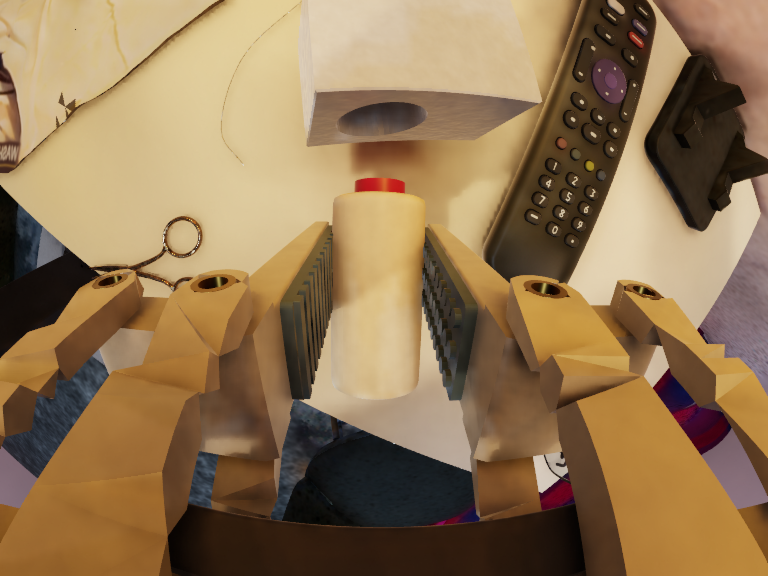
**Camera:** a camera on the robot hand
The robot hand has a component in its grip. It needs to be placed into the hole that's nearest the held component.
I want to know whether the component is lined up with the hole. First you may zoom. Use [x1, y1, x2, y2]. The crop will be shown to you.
[170, 30, 600, 460]
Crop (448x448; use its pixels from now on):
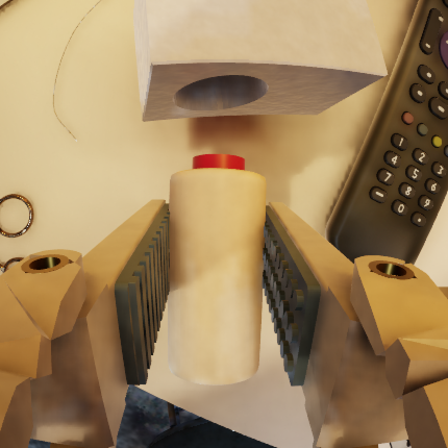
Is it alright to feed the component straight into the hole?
Not yet. Tilt the component's back end 9.2° right, pivoting on its leading end. Move the component 3.0 mm right and 1.8 mm to the far side. Then push it straight in.
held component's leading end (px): x=218, y=159
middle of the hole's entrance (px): x=220, y=94
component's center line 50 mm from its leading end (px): x=214, y=344
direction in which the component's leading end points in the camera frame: [0.03, -0.99, -0.10]
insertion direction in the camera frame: [-0.13, -0.98, -0.12]
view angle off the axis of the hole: 69.1°
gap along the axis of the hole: 18.9 mm
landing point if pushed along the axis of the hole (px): x=209, y=94
